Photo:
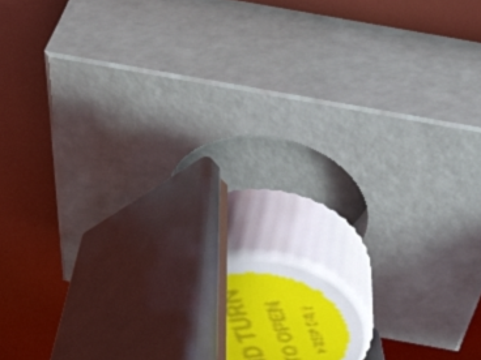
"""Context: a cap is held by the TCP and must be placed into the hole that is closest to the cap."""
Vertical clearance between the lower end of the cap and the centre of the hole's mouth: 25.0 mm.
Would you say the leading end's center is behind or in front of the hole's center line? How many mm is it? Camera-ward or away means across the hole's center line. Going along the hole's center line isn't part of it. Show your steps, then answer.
Leading end at (261, 271), hole at (266, 211)
Gap along the axis ≈ 25.0 mm
Pushed straight in, it lands at (281, 170)
Its miss has a component of 42.5 px toward the viewer
Scale that way ≈ 3.61 px/mm
Offset = 42.5 / 3.61 = 11.8 mm
So: 11.8 mm in front
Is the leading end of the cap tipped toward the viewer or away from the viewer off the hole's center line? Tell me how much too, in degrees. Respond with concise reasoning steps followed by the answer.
Leading end at (261, 271)
10 mm back along its center line: (258, 314)
If it were straight, that would be at (251, 317)
The difference has a component of 3.5 px toward the viewer
At about 3.67 px/mm, that's 3.5 / 3.67 = 1.0 mm
Its back end leans asin(1.0 / 10) = 6° that way, so its leading end points away from the viewer
So: 6° away
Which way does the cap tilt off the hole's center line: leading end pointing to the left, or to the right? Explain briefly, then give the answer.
Leading end at (261, 271)
10 mm back along its center line: (258, 314)
If it were straight, that would be at (251, 317)
The difference has a component of 5.5 px to the right
At about 6.08 px/mm, that's 5.5 / 6.08 = 0.9 mm
Its back end leans asin(0.9 / 10) = 5° that way, so its leading end points to the left
So: Left
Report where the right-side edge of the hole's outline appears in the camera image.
(366, 231)
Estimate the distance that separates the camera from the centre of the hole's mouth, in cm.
20.2 cm
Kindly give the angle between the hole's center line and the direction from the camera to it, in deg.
47
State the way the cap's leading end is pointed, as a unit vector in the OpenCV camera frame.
[0.04, -0.67, 0.74]
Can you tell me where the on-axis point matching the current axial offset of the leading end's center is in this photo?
(245, 310)
